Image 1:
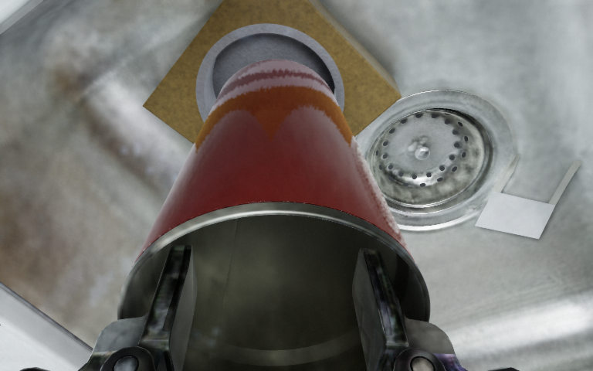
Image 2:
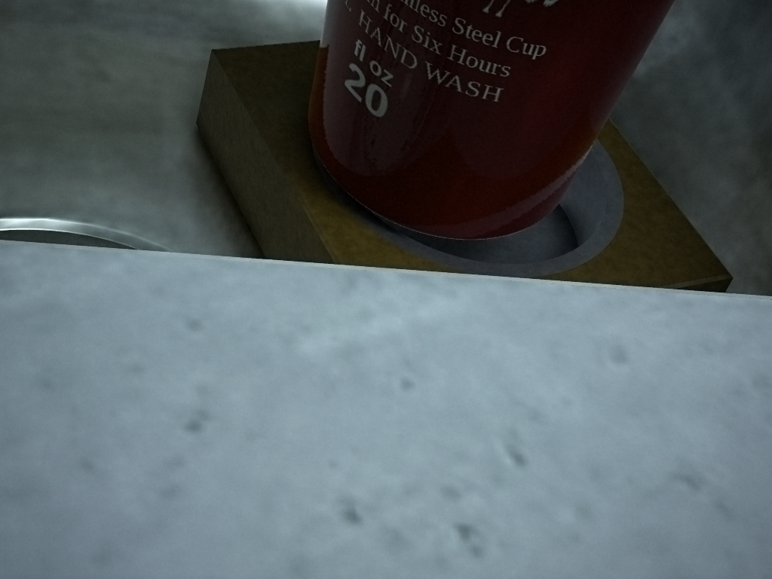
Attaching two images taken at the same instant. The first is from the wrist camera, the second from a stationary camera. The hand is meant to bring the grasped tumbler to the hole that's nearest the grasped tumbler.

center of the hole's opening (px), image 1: [269, 101]
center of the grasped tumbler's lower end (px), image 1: [276, 119]
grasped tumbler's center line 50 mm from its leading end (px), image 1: [276, 164]
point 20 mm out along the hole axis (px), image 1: [266, 116]
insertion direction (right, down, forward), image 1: [0.04, -0.58, 0.82]
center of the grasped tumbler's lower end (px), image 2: [439, 141]
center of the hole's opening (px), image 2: [469, 161]
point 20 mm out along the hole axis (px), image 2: [491, 102]
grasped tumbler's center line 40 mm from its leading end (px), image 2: [481, 24]
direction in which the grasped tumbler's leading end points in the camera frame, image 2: [-0.23, 0.63, 0.74]
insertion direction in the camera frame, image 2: [-0.24, 0.69, 0.68]
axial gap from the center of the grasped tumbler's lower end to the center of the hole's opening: 5.0 mm
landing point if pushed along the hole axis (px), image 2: [434, 156]
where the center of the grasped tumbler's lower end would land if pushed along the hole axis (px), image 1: [277, 115]

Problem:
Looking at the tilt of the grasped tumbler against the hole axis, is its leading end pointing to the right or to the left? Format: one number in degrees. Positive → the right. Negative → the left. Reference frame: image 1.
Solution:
-4

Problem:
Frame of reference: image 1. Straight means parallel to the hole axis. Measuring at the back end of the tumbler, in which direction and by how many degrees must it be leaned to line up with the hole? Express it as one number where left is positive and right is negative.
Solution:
+4°

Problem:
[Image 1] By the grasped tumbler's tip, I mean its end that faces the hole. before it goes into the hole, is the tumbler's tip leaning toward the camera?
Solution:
no

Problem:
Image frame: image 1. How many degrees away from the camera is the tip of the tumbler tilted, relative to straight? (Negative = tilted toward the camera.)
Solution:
2°

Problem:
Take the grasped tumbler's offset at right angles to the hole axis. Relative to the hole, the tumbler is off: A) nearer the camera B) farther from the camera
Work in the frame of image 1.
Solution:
B
